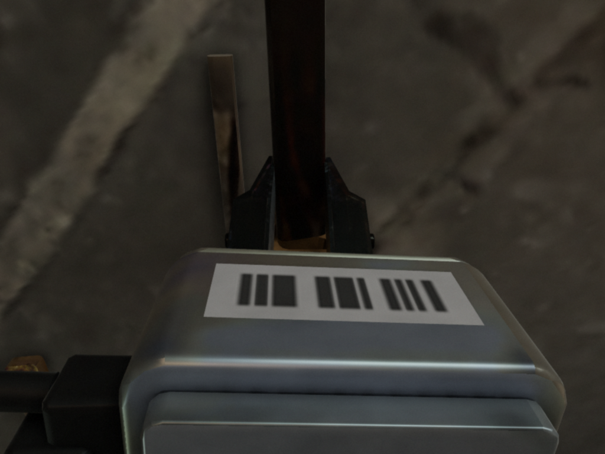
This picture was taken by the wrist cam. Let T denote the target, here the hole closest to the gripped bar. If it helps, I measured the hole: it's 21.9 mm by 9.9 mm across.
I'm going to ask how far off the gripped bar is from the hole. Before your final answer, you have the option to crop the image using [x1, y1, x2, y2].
[190, 40, 430, 280]
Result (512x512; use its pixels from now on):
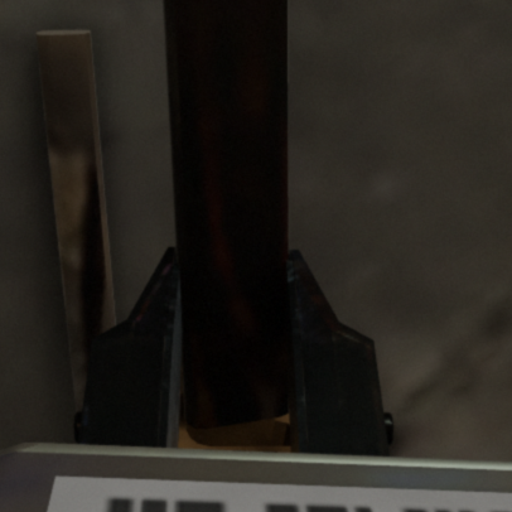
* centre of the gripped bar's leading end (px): (237, 413)
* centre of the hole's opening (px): (243, 433)
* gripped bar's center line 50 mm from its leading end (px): (230, 151)
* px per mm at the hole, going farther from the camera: 2.5
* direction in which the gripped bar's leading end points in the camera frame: [0.02, 0.88, 0.47]
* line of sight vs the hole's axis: 62°
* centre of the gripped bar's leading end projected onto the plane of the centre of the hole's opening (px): (235, 426)
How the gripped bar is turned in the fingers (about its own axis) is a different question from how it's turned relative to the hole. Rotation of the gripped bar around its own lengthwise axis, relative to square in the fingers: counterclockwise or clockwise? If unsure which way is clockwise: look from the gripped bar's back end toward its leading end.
counterclockwise
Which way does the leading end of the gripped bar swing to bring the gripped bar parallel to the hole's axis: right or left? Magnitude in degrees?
left, 10°
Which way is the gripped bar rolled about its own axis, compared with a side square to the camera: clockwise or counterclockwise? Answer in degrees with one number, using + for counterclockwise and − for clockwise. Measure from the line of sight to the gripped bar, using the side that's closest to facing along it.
16
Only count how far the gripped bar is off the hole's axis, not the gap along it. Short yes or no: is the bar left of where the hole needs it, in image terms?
Yes
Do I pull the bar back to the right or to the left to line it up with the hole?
right
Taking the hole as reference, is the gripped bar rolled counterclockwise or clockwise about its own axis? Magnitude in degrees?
counterclockwise, 1°
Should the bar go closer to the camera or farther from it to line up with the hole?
Closer
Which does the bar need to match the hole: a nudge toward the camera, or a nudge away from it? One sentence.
It needs a nudge toward the camera.
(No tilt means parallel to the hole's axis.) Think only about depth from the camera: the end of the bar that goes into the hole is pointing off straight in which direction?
Away from the camera
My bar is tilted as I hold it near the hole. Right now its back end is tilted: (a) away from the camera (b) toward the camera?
b
